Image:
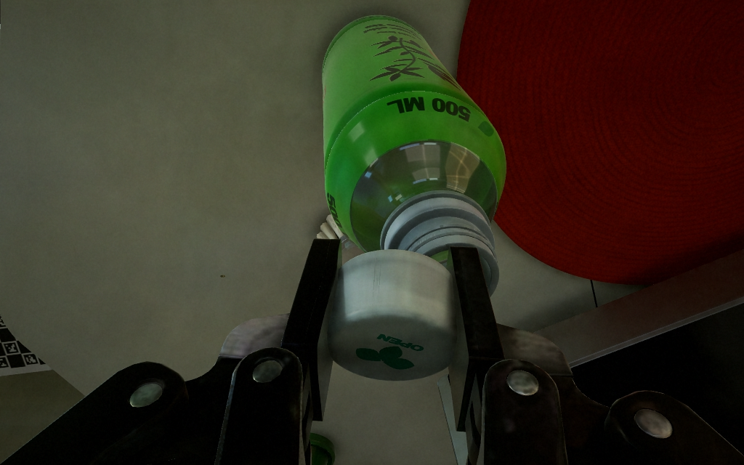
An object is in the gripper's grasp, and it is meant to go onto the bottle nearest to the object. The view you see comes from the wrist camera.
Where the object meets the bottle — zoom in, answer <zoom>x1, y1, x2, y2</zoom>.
<zoom>230, 10, 640, 420</zoom>
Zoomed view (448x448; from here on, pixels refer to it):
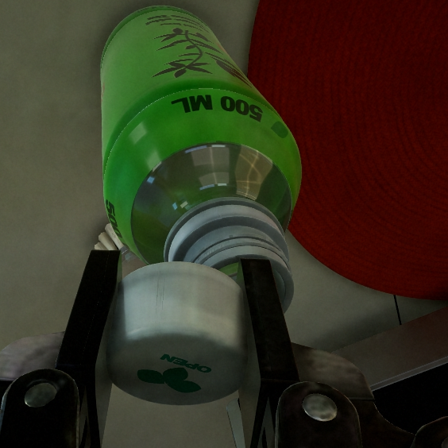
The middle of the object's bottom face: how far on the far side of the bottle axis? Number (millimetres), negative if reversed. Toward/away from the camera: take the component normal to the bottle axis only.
-8.3
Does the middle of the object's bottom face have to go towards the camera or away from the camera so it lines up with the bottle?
away
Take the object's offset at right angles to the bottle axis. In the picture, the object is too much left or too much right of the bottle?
Too much left
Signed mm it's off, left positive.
14.2 mm
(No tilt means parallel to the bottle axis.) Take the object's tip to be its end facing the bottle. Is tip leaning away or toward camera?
toward
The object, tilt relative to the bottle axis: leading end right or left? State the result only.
right
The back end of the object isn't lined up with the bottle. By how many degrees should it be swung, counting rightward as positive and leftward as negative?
+11°
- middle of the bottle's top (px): (241, 298)
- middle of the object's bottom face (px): (178, 303)
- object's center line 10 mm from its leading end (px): (177, 342)
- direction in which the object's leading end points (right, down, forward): [0.05, -0.72, 0.69]
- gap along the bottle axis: 5.8 mm
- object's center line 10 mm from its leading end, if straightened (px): (184, 335)
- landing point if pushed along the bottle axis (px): (175, 287)
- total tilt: 15°
